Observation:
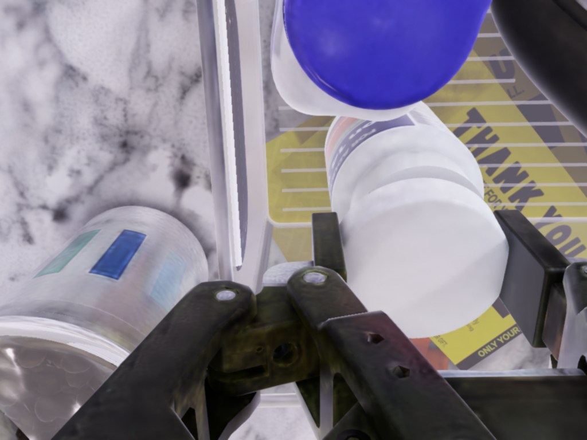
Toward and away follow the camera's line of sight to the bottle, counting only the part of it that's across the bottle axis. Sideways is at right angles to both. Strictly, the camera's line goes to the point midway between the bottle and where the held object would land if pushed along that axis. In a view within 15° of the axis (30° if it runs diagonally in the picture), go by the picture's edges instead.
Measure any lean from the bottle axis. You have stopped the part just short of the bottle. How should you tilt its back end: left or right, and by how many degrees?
Right, 3.1°
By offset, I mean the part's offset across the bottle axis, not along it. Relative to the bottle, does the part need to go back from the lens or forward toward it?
Back from the lens, 2.6 mm.
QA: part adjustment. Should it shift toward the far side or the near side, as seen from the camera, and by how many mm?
Far side, 2.6 mm
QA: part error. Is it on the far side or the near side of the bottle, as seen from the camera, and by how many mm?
Near side, 2.6 mm
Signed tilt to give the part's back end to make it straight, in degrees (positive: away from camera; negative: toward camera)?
-7.5°
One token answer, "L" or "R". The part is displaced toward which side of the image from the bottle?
L
